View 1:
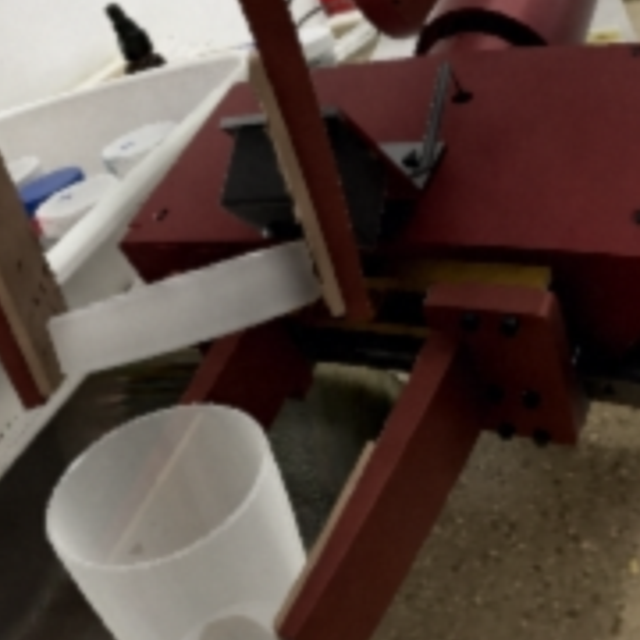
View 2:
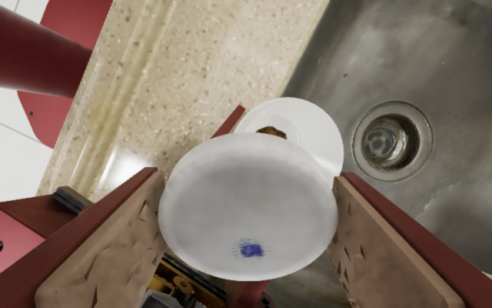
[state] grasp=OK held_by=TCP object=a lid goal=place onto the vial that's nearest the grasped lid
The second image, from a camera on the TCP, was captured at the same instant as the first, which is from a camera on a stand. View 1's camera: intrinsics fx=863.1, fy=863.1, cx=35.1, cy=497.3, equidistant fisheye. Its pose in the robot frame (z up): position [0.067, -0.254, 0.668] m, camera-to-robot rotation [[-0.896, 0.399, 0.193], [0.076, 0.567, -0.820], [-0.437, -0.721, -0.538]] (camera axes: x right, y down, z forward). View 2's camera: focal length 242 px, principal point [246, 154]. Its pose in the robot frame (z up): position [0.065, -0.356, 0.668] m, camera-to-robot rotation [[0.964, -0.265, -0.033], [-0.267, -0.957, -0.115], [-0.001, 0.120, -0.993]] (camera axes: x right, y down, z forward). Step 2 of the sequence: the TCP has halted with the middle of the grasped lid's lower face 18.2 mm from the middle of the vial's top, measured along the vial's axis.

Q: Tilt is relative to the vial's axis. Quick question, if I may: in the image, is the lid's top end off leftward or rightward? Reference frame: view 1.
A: It is off 7° rightward.

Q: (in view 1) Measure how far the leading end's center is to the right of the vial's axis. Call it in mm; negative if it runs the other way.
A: 15.8

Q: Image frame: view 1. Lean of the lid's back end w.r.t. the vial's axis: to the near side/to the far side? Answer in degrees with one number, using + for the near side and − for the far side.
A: -23

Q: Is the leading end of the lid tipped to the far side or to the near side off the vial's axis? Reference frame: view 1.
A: near side

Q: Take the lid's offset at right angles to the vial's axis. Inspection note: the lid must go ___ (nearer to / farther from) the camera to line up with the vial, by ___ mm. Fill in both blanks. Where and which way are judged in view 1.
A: Nearer to, 6.7 mm

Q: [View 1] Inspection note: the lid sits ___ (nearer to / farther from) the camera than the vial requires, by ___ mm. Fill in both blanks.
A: Farther from, 6.7 mm
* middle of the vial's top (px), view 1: [152, 478]
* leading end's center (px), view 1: [192, 331]
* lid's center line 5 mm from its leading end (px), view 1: [183, 301]
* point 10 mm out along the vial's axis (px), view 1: [129, 432]
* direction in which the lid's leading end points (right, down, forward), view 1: [0.33, 0.92, 0.20]
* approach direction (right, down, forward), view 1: [0.44, 0.72, 0.54]
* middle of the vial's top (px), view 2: [286, 156]
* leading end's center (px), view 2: [247, 203]
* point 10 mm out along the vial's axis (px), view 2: [292, 160]
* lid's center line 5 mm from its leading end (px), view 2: [247, 217]
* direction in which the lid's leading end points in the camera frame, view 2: [0.01, -0.51, 0.86]
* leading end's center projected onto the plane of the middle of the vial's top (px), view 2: [247, 186]
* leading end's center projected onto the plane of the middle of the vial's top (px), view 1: [229, 419]

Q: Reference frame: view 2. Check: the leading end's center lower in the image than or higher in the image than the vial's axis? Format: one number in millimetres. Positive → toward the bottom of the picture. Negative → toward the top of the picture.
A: 10.7

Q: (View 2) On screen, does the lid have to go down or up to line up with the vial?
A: Up
